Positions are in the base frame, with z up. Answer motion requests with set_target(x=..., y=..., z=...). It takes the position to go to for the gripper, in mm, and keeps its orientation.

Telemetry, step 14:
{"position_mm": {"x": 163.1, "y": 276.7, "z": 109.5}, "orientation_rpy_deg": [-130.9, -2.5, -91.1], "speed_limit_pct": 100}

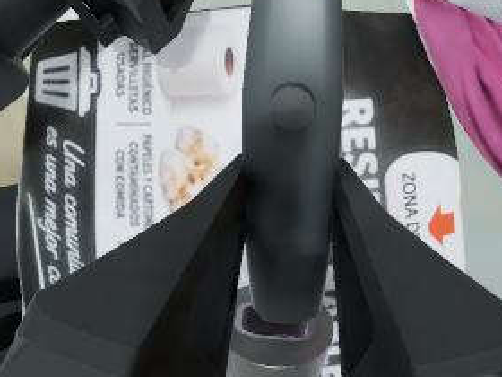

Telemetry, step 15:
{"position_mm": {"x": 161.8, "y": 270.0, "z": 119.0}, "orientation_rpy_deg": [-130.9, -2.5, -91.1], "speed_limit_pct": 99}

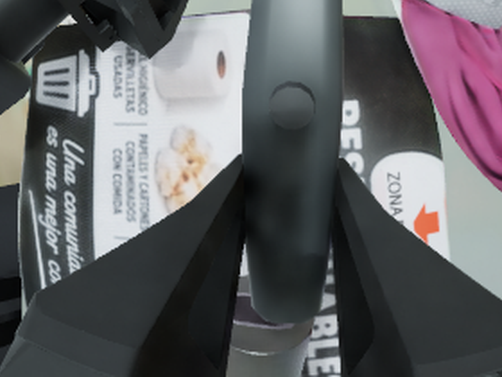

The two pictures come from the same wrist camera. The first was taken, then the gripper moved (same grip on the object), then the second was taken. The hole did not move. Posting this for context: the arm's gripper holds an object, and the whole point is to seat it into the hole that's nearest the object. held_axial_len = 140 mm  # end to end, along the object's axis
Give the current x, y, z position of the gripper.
{"x": 161.8, "y": 270.0, "z": 119.0}

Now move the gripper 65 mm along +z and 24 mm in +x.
set_target(x=185.8, y=270.0, z=184.0)
